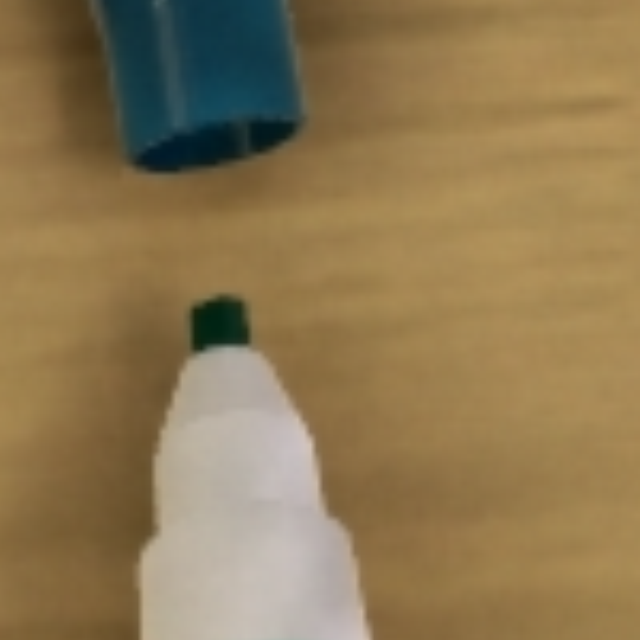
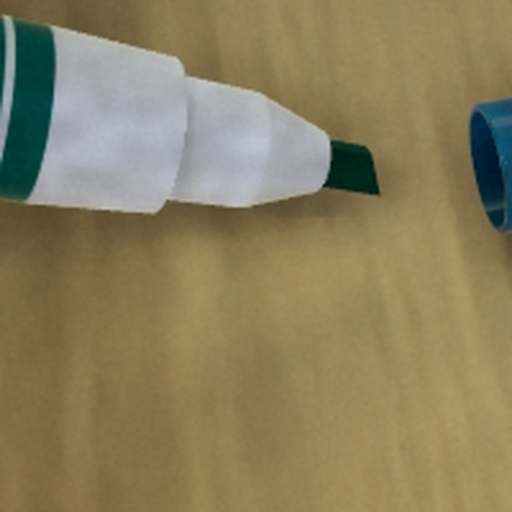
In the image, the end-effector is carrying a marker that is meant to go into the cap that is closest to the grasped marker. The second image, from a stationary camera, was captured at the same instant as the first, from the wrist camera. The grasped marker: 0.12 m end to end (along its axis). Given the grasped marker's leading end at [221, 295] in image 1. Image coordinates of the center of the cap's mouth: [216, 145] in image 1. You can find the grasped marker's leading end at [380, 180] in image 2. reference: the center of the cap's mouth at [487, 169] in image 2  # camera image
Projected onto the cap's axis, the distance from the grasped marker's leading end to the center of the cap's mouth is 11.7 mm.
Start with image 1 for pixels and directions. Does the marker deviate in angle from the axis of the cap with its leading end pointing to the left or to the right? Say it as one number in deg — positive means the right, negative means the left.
3
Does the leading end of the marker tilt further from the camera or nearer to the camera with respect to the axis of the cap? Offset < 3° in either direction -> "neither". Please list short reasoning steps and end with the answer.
If it were straight, the marker would be seen about 80° from end-on
It's seen about 54° from end-on
Its back end leans 80 - 54 = 26° nearer to the camera, so its leading end points further from the camera
=> Further
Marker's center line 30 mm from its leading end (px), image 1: [257, 626]
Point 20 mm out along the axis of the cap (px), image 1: [258, 394]
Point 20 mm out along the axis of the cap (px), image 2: [309, 205]
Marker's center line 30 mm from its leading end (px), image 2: [104, 134]
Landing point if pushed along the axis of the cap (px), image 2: [483, 159]
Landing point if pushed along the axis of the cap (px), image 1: [196, 149]
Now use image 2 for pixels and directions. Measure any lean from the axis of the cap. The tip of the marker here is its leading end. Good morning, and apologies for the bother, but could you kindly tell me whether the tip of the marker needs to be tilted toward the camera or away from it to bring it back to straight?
Toward
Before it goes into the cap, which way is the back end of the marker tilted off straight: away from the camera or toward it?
The back end is tilted 18° toward the camera.
